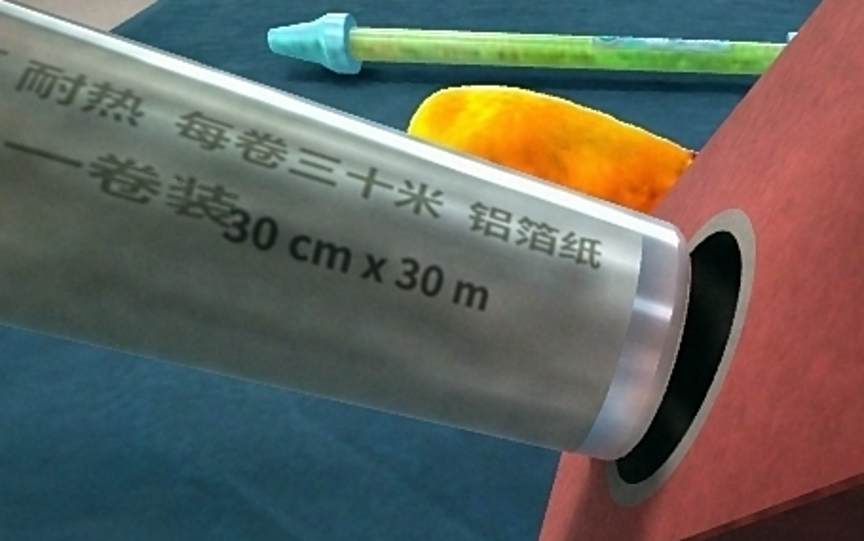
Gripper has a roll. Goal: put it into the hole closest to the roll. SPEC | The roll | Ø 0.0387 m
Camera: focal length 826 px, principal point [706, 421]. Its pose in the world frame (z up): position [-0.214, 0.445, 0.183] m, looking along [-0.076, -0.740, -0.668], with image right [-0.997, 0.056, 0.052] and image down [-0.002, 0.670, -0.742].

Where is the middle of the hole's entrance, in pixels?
[671, 356]

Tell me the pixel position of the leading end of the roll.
[648, 345]

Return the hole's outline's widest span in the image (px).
270 px

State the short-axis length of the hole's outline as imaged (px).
83 px

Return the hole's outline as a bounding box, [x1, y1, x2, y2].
[614, 230, 741, 484]

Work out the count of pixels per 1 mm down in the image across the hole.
6.4

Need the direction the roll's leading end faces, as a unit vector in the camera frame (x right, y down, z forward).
[0.91, 0.23, 0.34]

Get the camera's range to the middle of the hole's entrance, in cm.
12.9 cm

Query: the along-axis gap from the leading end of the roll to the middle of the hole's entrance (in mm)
3.0 mm

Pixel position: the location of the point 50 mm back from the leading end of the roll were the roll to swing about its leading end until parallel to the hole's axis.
[321, 213]

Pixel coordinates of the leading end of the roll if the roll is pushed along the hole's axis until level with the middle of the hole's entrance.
[665, 352]

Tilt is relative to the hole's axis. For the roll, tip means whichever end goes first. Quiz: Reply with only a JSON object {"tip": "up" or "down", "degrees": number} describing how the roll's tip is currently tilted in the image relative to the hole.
{"tip": "up", "degrees": 6}

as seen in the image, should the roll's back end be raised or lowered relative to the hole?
it should be raised.

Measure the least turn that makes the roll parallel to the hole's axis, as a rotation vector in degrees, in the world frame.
[1, -6, -2]

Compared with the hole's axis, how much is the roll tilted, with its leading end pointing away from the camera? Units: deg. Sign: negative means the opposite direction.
-1

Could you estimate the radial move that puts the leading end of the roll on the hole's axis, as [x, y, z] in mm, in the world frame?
[-0.9, 3.3, 1.8]

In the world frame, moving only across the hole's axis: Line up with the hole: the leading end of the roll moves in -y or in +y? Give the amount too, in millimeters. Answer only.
+y, 3.3 mm

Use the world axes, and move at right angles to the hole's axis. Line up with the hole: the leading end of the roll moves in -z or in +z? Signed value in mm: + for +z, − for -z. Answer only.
1.8

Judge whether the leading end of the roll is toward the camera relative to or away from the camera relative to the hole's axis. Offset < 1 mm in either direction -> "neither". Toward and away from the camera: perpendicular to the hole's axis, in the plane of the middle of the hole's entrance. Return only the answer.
Away
